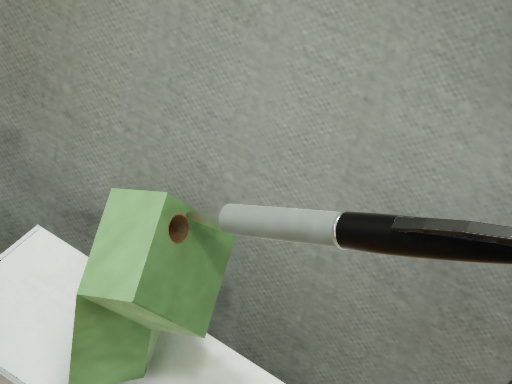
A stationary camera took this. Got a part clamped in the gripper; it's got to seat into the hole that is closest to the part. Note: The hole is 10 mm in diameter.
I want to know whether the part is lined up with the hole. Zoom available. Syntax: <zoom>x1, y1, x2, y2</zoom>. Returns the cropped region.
<zoom>140, 150, 250, 260</zoom>
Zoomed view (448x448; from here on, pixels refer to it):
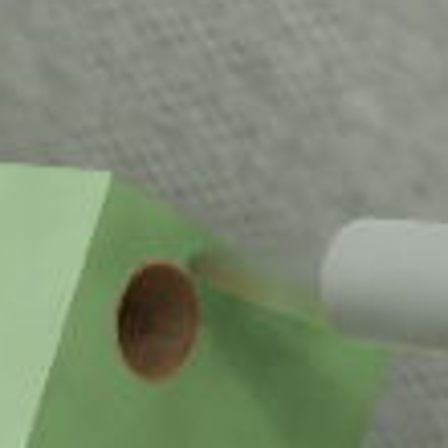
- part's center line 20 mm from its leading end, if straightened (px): [372, 280]
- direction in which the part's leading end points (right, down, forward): [-0.76, -0.06, 0.64]

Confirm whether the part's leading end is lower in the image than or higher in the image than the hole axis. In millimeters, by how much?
higher, 5.1 mm
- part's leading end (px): [194, 264]
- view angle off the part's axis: 47 deg

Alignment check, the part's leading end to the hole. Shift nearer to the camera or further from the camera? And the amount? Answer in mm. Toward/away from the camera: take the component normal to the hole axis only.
nearer, 1.2 mm

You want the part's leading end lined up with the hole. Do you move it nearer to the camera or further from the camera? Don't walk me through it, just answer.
nearer
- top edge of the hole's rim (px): [162, 263]
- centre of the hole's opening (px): [157, 321]
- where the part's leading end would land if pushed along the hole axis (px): [172, 262]
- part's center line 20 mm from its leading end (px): [370, 281]
